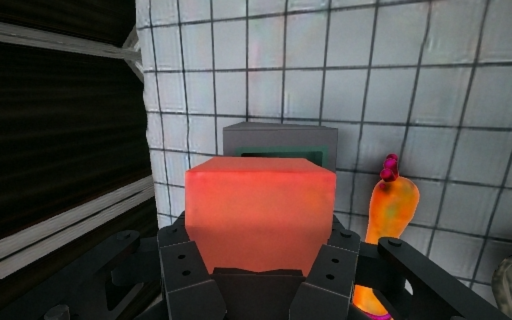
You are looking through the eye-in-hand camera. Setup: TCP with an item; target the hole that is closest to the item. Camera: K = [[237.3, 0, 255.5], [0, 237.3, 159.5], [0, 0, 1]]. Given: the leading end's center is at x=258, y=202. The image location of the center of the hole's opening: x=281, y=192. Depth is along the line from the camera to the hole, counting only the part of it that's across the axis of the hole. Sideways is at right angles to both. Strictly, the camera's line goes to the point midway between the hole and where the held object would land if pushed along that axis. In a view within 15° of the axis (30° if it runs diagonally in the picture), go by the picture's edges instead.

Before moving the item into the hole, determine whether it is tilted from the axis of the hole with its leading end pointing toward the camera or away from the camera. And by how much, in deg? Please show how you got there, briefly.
Leading end at x=258, y=202
50 mm back along its center line: x=258, y=229
If it were straight, that would be at x=270, y=235
The difference has a component of 10.3 px toward the camera
At about 1.64 px/mm, that's 10.3 / 1.64 = 6.3 mm
Its back end leans asin(6.3 / 50) = 7° that way, so its leading end points away from the camera
=> 7 degrees away
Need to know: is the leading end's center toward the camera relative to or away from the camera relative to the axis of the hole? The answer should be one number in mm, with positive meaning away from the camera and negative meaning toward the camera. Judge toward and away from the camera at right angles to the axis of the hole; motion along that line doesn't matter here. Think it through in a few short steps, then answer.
Leading end at x=258, y=202, hole at x=281, y=192
Gap along the axis ≈ 22.6 mm
Pushed straight in, it lands at x=254, y=192
Its miss has a component of 12.3 px toward the camera
Scale that way ≈ 1.09 px/mm
Offset = 12.3 / 1.09 = 11.3 mm
=> -11.3
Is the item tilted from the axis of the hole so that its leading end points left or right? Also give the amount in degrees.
5 degrees right
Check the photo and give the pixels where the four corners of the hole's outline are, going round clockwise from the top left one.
x=240, y=153, x=322, y=151, x=318, y=227, x=242, y=231
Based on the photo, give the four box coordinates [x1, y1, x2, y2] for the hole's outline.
[240, 151, 322, 231]
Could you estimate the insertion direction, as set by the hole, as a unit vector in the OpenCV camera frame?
[-0.12, -0.19, 0.97]
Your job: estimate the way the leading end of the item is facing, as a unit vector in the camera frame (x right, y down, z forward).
[0.01, -0.12, 0.99]
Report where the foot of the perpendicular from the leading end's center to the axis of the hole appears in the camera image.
x=288, y=201
